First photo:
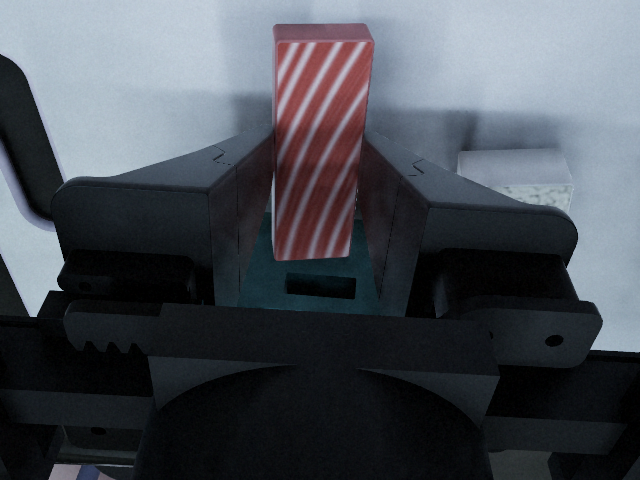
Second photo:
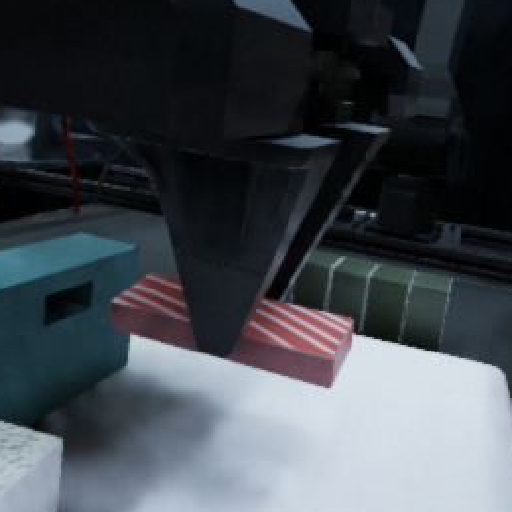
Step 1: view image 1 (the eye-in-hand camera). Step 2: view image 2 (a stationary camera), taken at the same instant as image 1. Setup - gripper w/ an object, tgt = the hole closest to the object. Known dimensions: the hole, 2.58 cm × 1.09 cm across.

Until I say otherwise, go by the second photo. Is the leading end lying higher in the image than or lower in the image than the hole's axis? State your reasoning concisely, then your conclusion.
Leading end at [131, 298], hole at [69, 302]
Gap along the axis ≈ 22.5 mm
Pushed straight in, it lands at [77, 284]
Its miss has a component of 19.2 px up in the image
Scale that way ≈ 2.88 px/mm
Offset = 19.2 / 2.88 = 6.7 mm
Final answer: higher
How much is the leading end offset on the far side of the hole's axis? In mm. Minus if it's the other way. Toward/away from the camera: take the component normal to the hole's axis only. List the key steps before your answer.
The second photo: leading end at [131, 298], hole at [69, 302]
The first photo: leading end at [310, 249], hole at [320, 285]
Let g be the gap along the axis, d the offset away from the second photo's camera, and s the offset downward in the second photo
s ≈ -6.6 mm
In the second photo it looks 19.2 mm out along the axis: 0.83 g + 0.56 d + 0.01 s = 19.2
In the first photo it looks -3.8 mm across the axis (right is positive): -0.91 d + 0.43 s = -3.8
Solving: g = 22.5 mm, d = 1.1 mm
Final answer: 1.1
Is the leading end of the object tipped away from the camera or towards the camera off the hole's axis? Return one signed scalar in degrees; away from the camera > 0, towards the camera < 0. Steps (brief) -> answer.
Leading end at [131, 298]
50 mm back along its center line: [265, 332]
If it were straight, that would be at [266, 334]
The difference has a component of 1.1 px towards the camera
At about 0.89 px/mm, that's 1.1 / 0.89 = 1.2 mm
Its rear end leans asin(1.2 / 50) = 1° that way, so its leading end points away from the camera
Final answer: 1
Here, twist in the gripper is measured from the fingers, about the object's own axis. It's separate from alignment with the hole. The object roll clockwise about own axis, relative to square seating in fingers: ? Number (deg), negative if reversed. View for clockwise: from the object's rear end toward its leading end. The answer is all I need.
-9
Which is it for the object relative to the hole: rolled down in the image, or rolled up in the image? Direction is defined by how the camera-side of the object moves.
down
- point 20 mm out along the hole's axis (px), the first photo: [322, 244]
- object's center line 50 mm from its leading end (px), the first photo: [318, 118]
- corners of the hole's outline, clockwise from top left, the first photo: [286, 272], [356, 278], [355, 299], [282, 293]
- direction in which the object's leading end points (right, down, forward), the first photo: [-0.05, 0.74, 0.67]
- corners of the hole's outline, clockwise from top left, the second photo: [45, 296], [93, 279], [90, 307], [43, 327]
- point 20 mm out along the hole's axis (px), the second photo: [117, 315]
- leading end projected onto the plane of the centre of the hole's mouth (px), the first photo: [309, 296]
